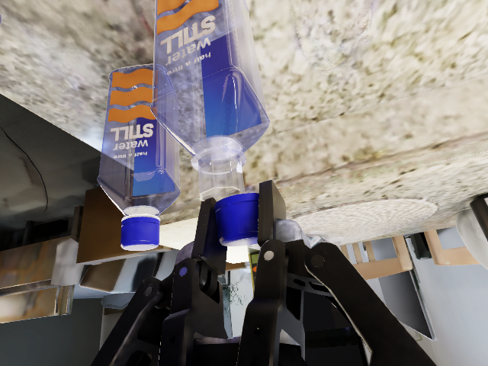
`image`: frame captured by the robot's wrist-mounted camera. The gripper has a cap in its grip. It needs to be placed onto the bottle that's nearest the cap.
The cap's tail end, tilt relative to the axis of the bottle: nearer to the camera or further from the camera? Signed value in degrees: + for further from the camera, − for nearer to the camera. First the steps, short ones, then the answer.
If it were straight, the cap would be seen about 70° from end-on
It's seen about 73° from end-on
Its tail end leans 73 - 70 = 3° further from the camera, so its leading end points nearer to the camera
Final answer: 3
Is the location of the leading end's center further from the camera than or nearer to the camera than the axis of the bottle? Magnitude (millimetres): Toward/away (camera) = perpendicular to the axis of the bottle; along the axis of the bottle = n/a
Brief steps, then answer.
Leading end at (242, 202), bottle at (222, 195)
Gap along the axis ≈ 3.4 mm
Pushed straight on, it lands at (241, 197)
Its miss has a component of 3.5 px further from the camera
Scale that way ≈ 0.64 px/mm
Offset = 3.5 / 0.64 = 5.5 mm
Final answer: further, 5.5 mm
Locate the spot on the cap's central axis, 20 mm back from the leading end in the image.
(247, 237)
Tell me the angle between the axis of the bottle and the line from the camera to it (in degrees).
68°
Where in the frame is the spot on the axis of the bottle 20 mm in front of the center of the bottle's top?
(225, 231)
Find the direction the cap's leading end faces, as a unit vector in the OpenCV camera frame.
[-0.14, -0.92, 0.35]
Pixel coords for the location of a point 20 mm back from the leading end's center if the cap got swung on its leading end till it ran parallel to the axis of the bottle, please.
(246, 237)
